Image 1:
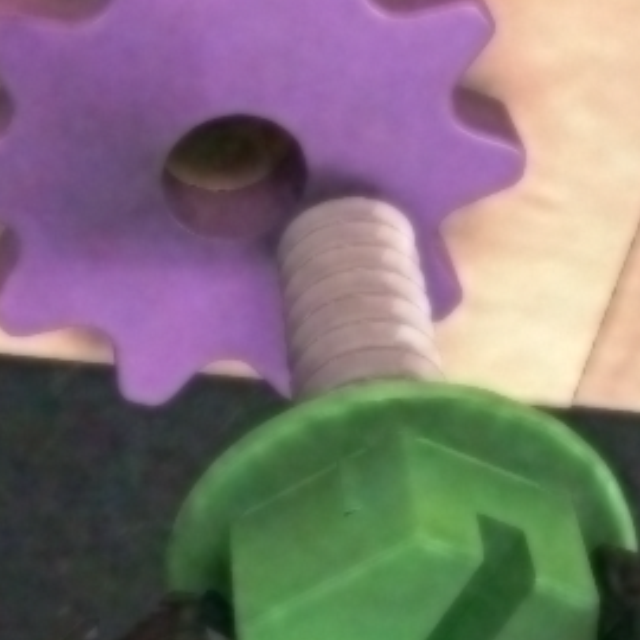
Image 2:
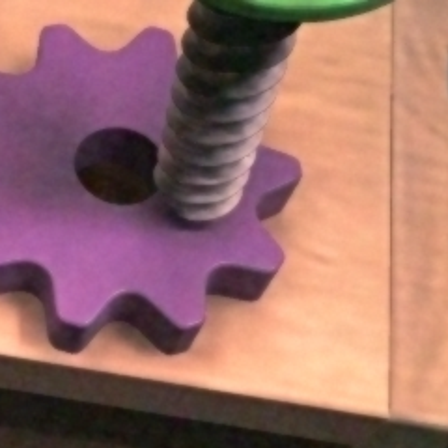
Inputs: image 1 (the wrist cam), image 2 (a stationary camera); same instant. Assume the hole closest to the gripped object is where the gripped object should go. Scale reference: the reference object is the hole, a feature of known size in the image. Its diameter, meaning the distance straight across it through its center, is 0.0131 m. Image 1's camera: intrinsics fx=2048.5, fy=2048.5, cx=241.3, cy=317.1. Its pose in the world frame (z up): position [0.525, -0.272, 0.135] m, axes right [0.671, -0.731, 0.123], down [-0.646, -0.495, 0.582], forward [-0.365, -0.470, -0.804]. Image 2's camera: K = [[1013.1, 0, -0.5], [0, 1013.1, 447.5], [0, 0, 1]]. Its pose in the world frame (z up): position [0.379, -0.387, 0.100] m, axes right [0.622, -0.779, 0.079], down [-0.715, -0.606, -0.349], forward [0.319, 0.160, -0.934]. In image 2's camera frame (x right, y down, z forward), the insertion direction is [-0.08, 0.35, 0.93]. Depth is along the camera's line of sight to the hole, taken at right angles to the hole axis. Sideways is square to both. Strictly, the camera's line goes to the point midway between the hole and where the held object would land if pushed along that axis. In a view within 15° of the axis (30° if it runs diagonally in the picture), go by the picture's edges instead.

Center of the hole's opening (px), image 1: (234,179)
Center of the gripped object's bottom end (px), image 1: (352,241)
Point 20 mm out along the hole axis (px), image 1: (263,307)
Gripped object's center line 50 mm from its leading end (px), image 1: (414,603)
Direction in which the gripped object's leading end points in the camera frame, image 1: [-0.04, -0.55, 0.84]
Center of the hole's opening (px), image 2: (119,165)
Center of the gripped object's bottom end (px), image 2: (201,190)
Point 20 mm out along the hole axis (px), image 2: (150,67)
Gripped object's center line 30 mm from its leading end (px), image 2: (249,24)
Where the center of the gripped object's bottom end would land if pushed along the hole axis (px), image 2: (197,199)
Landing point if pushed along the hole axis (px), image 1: (347,226)

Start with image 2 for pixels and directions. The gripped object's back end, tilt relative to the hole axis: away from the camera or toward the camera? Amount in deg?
Away, 0.6°

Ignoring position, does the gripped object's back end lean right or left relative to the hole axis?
Left

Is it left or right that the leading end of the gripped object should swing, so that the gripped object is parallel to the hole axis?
Left

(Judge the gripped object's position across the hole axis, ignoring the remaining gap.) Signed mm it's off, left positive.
-12.1 mm

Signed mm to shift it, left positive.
12.1 mm

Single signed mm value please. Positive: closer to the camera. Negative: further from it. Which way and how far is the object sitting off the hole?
1.1

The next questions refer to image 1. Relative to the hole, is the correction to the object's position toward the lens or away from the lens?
Toward the lens

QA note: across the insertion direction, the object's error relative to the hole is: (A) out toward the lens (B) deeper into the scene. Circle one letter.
B

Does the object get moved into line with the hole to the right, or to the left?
left

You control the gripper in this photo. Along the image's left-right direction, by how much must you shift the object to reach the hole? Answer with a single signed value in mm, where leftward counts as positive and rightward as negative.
+8.9 mm

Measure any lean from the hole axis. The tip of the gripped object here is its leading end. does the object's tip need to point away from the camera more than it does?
no

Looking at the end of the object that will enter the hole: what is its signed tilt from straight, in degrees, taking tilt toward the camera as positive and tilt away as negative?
-3.7°
